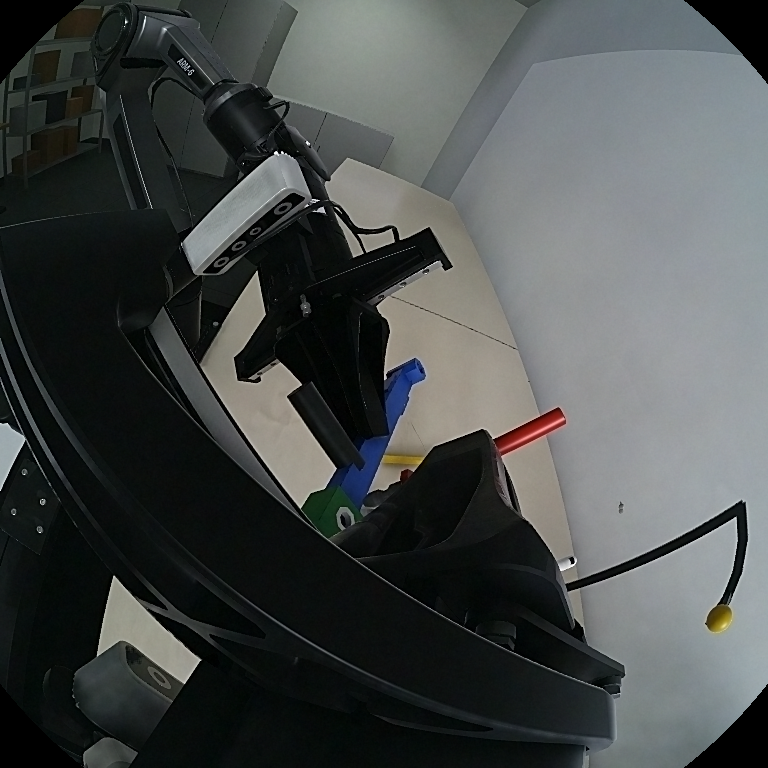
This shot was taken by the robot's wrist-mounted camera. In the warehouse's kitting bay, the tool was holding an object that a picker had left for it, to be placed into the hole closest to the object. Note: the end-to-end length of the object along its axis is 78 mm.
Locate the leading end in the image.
(364, 503)

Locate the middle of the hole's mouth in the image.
(345, 520)

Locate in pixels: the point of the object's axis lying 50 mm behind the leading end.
(488, 451)

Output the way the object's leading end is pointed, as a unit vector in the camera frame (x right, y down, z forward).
[-0.86, 0.44, 0.26]

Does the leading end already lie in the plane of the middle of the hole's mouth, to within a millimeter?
no

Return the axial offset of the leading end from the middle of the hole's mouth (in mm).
12.2 mm

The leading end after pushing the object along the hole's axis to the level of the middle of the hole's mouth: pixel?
(339, 508)

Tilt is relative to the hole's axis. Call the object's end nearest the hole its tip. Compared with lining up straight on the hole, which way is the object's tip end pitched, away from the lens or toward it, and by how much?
Toward the lens, 8°

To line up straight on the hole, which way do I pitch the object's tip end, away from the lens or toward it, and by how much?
Away from the lens, 8°

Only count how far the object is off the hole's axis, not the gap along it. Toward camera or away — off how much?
2.0 mm toward the camera.

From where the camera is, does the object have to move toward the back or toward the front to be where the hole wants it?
back

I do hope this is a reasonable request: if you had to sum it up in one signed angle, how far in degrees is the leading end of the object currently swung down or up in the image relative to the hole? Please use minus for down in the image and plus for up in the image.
-5°

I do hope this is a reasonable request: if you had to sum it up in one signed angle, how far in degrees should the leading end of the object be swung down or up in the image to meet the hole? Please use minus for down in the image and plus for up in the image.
+5°

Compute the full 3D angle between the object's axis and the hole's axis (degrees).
9 degrees
